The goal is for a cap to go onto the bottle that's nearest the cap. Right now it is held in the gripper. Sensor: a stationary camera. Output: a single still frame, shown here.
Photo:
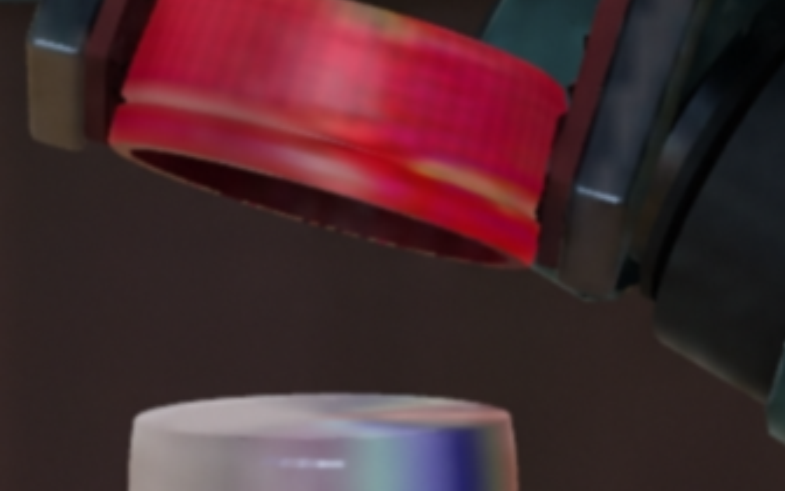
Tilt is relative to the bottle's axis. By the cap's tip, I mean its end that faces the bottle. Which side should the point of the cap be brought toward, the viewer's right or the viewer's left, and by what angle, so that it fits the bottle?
The viewer's right, 17°
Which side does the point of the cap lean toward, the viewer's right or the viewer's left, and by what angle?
The viewer's left, 17°
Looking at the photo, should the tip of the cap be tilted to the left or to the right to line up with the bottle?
To the right.
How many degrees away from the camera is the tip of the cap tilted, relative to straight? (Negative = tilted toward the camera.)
-10°
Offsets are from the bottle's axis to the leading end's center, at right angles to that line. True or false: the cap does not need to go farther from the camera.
False
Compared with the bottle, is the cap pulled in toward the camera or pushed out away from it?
Pulled in
